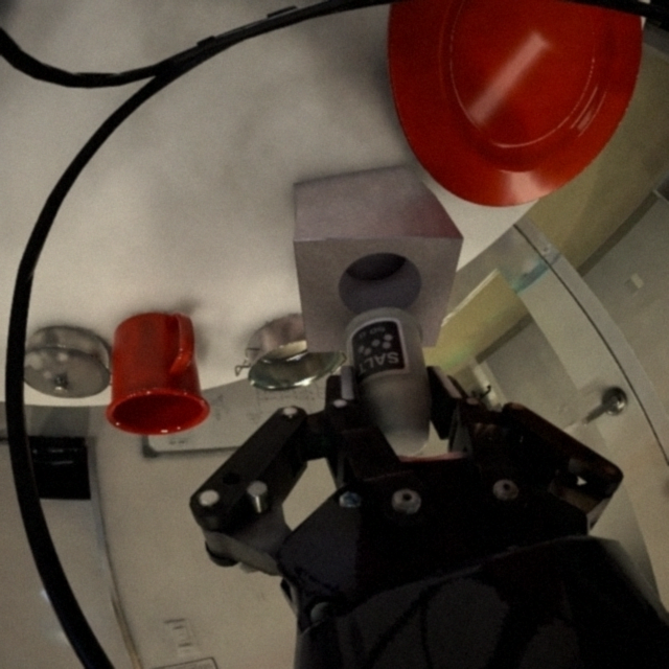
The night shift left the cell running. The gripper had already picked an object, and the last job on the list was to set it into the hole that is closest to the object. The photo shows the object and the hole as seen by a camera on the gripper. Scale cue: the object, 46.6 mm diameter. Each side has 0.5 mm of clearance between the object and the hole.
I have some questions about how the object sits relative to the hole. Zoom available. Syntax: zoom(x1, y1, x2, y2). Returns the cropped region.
zoom(260, 200, 610, 550)
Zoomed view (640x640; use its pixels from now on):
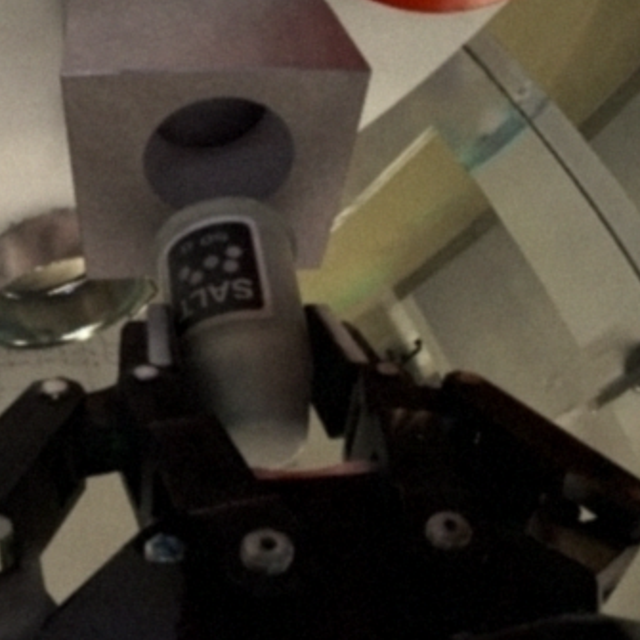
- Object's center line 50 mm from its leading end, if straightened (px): [245, 390]
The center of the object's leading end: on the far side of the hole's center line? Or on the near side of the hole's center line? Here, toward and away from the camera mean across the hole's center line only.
Far side
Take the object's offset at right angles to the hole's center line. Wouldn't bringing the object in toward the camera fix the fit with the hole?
Yes
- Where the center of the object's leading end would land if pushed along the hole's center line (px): [216, 214]
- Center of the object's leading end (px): [223, 251]
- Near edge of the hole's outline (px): [207, 98]
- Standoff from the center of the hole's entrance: 16.9 mm
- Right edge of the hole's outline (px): [294, 147]
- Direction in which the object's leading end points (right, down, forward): [-0.01, -0.67, 0.74]
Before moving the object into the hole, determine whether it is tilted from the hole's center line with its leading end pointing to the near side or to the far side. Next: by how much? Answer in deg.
Far side, 5°
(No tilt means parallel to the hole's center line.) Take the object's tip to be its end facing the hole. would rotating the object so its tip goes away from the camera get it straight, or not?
no
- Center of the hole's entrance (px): [219, 161]
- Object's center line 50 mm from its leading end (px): [243, 382]
